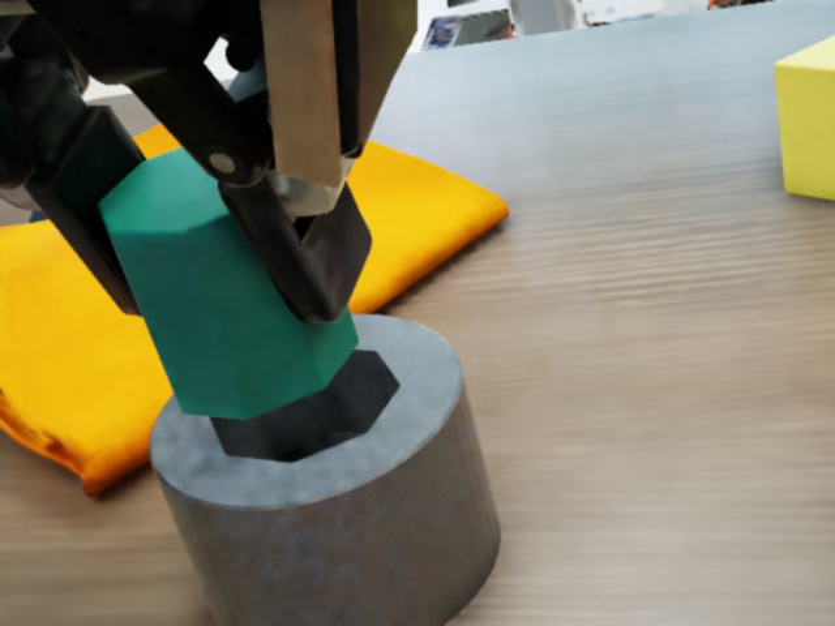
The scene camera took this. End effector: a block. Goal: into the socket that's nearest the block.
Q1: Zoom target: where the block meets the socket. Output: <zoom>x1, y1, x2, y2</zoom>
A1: <zoom>60, 110, 520, 570</zoom>
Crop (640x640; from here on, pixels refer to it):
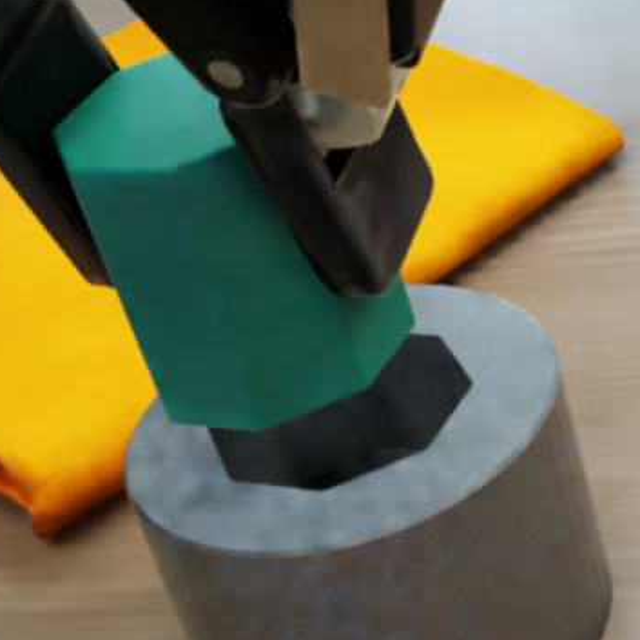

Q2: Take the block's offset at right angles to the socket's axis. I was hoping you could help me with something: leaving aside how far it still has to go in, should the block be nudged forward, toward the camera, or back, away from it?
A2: back

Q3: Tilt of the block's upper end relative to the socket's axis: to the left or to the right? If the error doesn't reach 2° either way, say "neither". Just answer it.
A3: neither

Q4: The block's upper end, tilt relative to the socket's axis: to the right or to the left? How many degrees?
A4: 1° left

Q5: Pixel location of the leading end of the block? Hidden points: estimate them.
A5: (282, 349)

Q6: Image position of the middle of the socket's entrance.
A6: (338, 405)

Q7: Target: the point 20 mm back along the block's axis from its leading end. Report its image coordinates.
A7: (239, 230)

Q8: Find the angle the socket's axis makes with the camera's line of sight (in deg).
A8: 57

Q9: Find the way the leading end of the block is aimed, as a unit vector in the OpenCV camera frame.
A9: [0.23, 0.82, 0.52]

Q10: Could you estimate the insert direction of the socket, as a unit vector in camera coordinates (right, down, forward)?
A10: [0.22, 0.83, 0.51]

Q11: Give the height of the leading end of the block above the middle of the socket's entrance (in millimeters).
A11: 14

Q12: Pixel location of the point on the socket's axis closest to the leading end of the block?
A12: (313, 328)

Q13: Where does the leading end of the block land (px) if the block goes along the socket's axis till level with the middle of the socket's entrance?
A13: (308, 426)
